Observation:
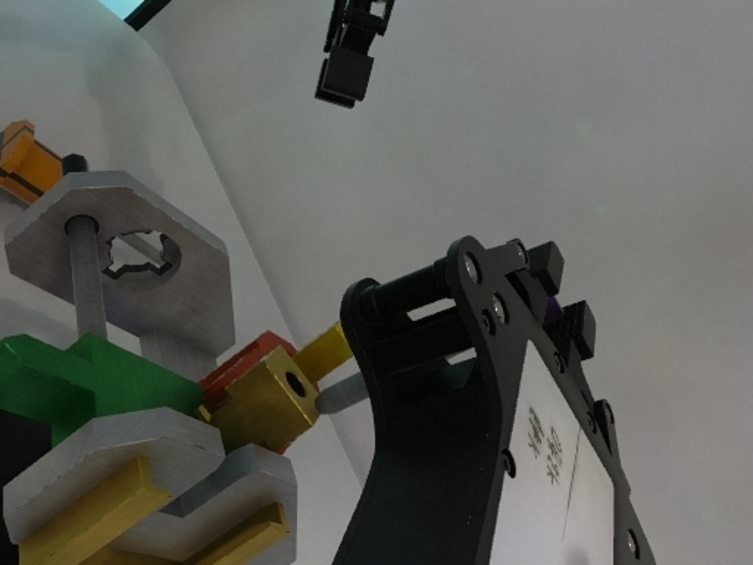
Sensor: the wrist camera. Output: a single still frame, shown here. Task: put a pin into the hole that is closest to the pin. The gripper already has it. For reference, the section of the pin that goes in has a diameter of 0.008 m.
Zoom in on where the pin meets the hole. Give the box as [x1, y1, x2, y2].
[260, 330, 410, 480]
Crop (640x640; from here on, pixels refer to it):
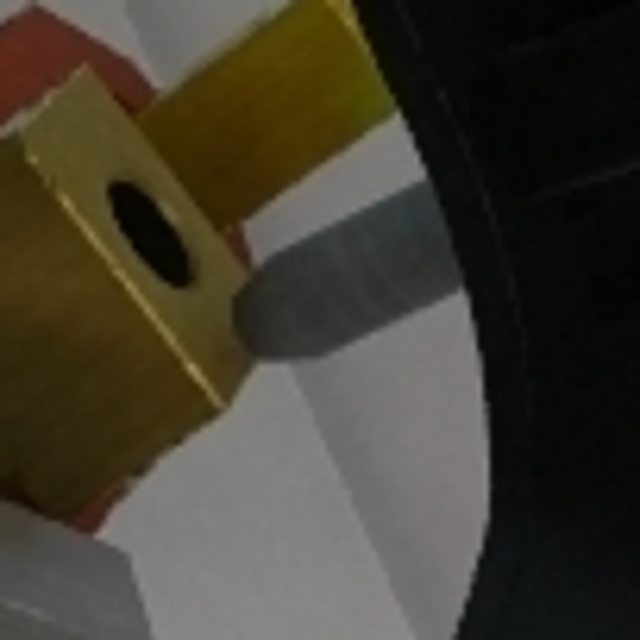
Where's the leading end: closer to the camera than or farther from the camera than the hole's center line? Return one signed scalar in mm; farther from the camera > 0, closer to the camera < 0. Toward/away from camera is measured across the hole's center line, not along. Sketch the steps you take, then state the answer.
Leading end at [247, 329], hole at [154, 232]
Gap along the axis ≈ 1.9 mm
Pushed straight in, it lands at [226, 344]
Its miss has a component of 5.0 px closer to the camera
Scale that way ≈ 5.45 px/mm
Offset = 5.0 / 5.45 = 0.9 mm
=> -0.9
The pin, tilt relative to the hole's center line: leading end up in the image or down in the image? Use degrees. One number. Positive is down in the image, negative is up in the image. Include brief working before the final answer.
Leading end at [247, 329]
10 mm back along its center line: [369, 270]
If it were straight, that would be at [358, 251]
The difference has a component of 22.0 px down in the image
At about 14.57 px/mm, that's 22.0 / 14.57 = 1.5 mm
Its back end leans asin(1.5 / 10) = 9° that way, so its leading end points up in the image
=> -9
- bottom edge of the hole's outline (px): [190, 284]
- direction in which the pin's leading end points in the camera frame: [-0.86, 0.45, 0.23]
